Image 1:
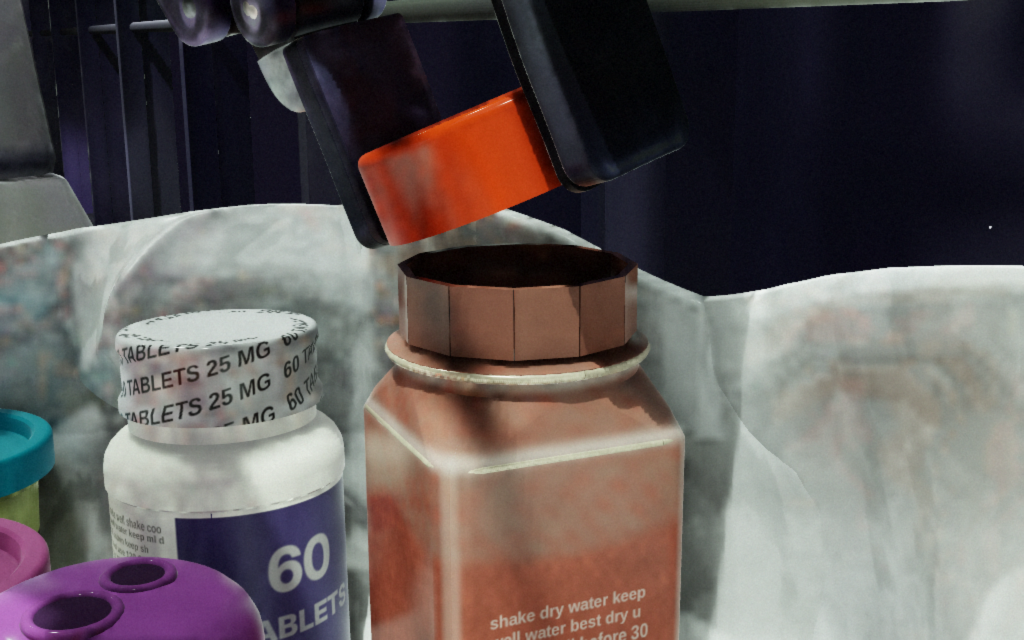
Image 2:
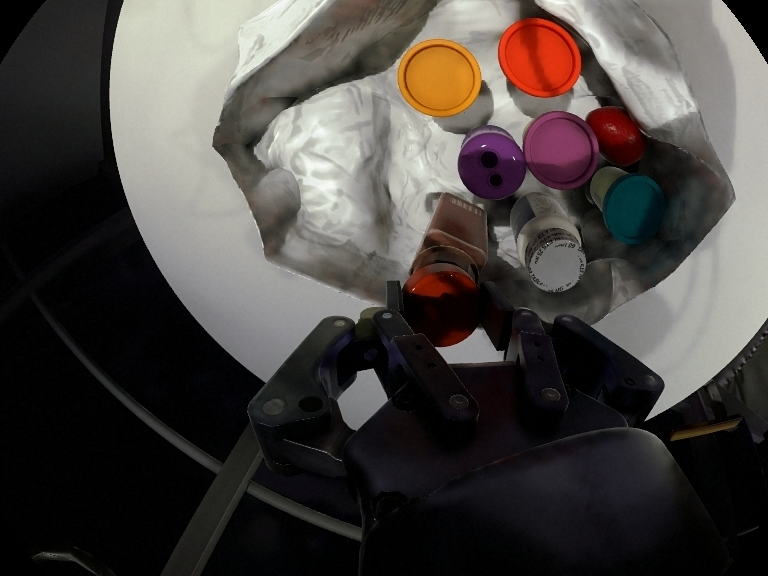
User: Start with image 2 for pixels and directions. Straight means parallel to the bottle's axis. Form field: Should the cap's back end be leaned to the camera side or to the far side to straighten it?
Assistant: The back end should be leaned 17.3° to the far side.
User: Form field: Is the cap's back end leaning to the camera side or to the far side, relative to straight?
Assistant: The back end leans 17.3° to the camera side.
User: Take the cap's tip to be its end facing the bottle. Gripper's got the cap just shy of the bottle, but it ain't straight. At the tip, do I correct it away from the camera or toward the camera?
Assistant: Toward
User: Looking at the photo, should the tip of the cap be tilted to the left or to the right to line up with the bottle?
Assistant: To the right.
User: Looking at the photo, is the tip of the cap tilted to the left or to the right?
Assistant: To the left.
